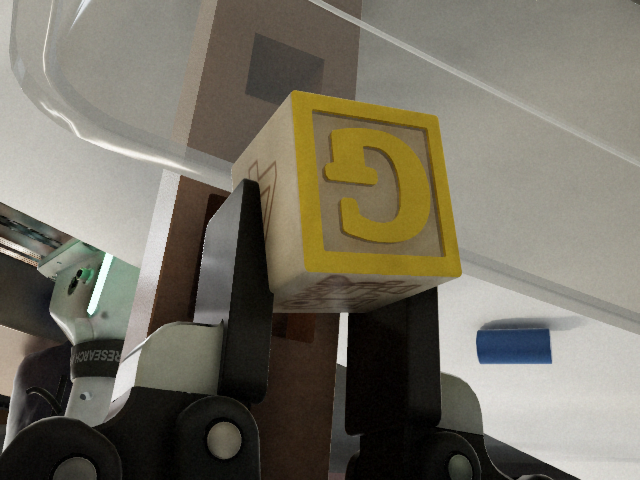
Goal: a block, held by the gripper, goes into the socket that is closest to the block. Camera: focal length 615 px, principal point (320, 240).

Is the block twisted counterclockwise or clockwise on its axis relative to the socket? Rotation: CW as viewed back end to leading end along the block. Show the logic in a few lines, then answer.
Across its leading end, its midline runs from (295, 173) to (306, 313)
Matched to the socket, that would run from (309, 176) to (291, 311)
So it's rolled about 12° counterclockwise
=> counterclockwise

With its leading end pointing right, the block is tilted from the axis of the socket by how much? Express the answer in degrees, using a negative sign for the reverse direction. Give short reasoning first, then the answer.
Leading end at (300, 240)
30 mm back along its center line: (379, 185)
If it were straight, that would be at (375, 173)
The difference has a component of 3.6 px right
At about 5.62 px/mm, that's 3.6 / 5.62 = 0.6 mm
Its back end leans asin(0.6 / 30) = 1° that way, so its leading end points left
=> -1

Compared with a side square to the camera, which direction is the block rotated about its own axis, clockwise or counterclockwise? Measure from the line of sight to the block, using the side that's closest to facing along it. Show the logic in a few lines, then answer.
Across its leading end, its midline runs from (295, 173) to (306, 313)
Square to the camera, that would run from (258, 180) to (343, 301)
So it's rolled about 35° clockwise
=> clockwise

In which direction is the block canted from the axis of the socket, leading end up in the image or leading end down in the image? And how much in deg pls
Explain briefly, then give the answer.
Leading end at (300, 240)
30 mm back along its center line: (379, 185)
If it were straight, that would be at (375, 173)
The difference has a component of 11.7 px down in the image
At about 5.52 px/mm, that's 11.7 / 5.52 = 2.1 mm
Its back end leans asin(2.1 / 30) = 4° that way, so its leading end points up in the image
=> 4 degrees up

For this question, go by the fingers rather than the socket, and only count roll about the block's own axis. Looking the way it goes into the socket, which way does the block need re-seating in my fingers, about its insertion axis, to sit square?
Clockwise

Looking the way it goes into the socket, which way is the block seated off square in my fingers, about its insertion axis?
Counterclockwise

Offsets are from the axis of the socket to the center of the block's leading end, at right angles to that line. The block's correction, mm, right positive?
-1.3 mm

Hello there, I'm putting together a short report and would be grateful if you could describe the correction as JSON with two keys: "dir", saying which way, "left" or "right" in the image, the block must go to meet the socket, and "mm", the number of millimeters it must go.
{"dir": "left", "mm": 1.3}

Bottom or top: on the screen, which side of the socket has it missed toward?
bottom

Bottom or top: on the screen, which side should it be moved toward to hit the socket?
top
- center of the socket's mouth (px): (260, 267)
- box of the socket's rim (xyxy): [186, 192, 324, 344]
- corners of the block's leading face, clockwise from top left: (229, 165), (355, 179), (369, 313), (236, 313)
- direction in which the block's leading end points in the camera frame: [-0.44, 0.29, 0.85]
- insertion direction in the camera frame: [-0.42, 0.36, 0.83]
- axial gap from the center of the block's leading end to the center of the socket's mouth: 20.0 mm
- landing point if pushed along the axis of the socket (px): (266, 272)
